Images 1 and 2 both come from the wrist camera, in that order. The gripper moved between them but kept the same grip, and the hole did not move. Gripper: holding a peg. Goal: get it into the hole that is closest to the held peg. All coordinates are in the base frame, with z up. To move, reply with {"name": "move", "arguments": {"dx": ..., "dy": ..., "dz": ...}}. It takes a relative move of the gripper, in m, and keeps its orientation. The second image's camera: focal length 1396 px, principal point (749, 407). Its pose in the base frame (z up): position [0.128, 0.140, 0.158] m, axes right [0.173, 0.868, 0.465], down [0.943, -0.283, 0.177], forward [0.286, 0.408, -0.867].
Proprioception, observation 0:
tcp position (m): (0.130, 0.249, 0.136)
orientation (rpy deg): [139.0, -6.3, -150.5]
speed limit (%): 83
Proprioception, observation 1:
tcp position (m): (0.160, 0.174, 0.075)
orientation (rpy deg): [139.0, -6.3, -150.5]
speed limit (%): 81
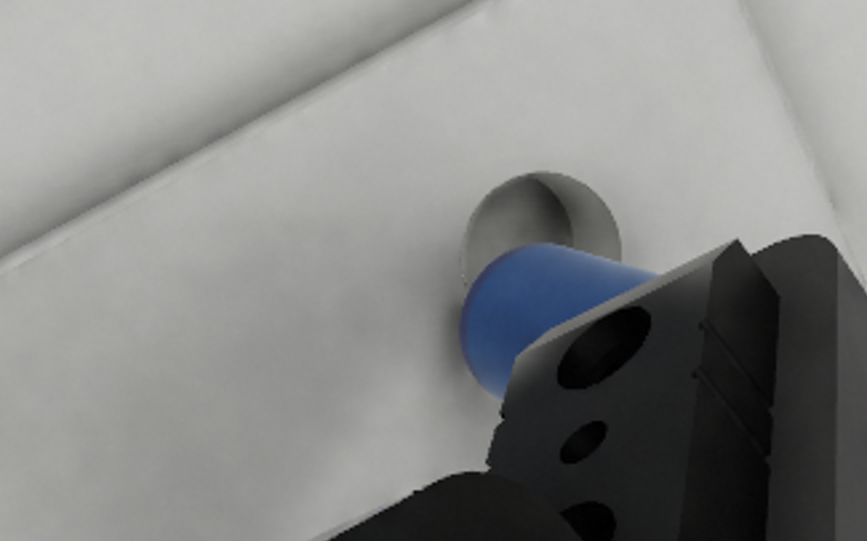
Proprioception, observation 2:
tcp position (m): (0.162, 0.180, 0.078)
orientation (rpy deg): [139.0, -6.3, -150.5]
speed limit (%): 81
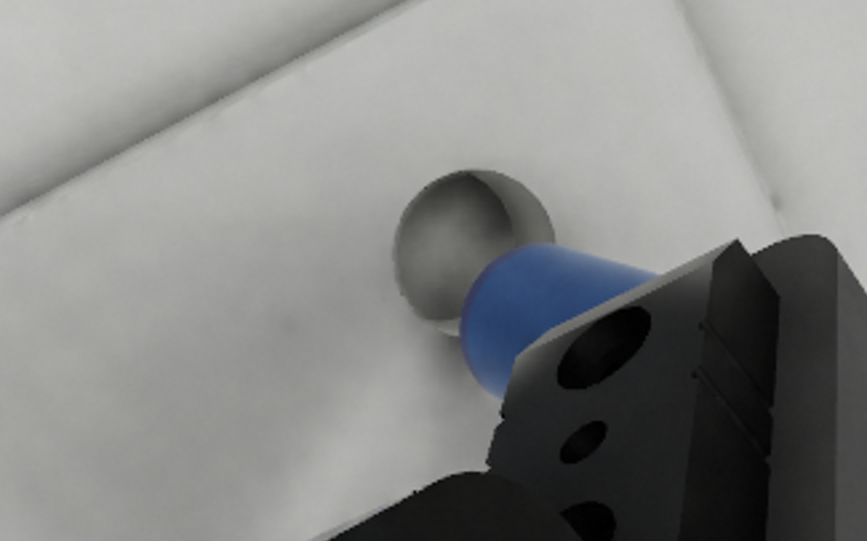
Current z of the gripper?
0.078
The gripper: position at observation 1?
(0.160, 0.174, 0.075)
